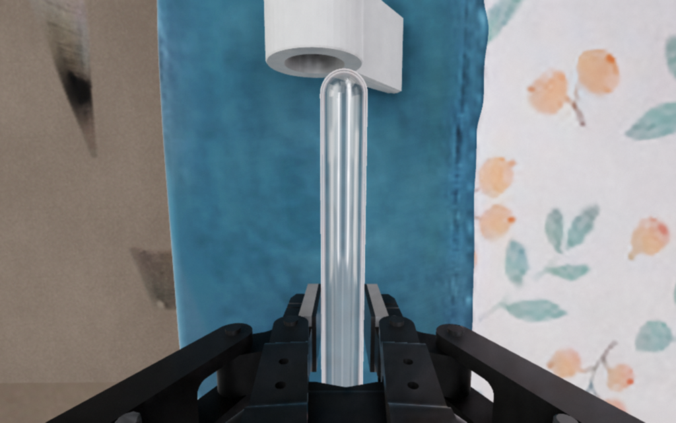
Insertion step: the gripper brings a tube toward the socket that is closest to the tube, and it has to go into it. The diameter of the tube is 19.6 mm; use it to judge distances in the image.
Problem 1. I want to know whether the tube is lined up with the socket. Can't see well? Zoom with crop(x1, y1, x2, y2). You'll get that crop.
crop(260, 10, 490, 240)
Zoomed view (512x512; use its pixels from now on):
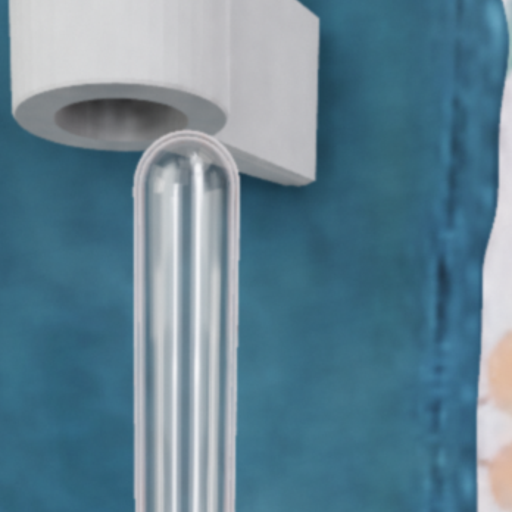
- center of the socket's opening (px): (121, 121)

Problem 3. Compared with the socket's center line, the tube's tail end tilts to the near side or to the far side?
far side
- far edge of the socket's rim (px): (124, 141)
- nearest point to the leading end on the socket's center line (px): (121, 129)
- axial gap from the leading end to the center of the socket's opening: 1 mm
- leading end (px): (186, 132)
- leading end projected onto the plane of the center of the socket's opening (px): (187, 124)
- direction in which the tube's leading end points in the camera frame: [0.00, -0.99, -0.16]
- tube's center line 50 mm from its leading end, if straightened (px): (186, 405)
